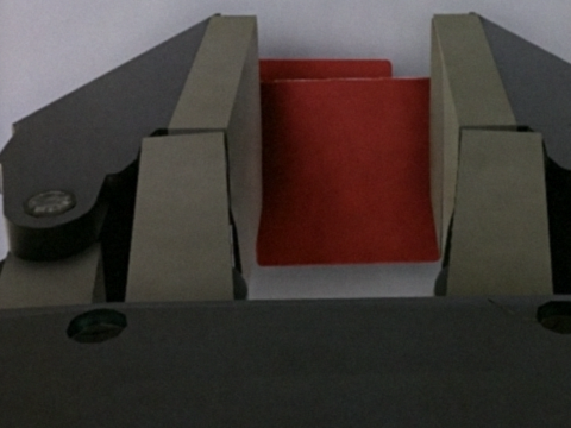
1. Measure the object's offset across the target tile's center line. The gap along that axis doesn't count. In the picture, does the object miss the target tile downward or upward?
It misses downward in the picture.
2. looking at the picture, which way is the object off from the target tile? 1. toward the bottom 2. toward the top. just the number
1
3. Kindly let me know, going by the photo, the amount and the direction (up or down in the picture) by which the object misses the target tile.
Down, 5.0 mm
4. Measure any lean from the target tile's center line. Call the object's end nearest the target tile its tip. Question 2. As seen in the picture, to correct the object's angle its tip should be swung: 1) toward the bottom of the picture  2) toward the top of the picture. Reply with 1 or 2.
1
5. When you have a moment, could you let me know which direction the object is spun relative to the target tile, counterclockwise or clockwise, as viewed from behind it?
Counterclockwise
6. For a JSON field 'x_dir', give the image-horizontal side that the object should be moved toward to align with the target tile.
left
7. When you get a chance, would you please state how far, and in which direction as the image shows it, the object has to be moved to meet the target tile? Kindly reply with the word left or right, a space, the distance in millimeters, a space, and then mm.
left 5.7 mm
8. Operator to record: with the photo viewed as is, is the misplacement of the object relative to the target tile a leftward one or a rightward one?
Rightward
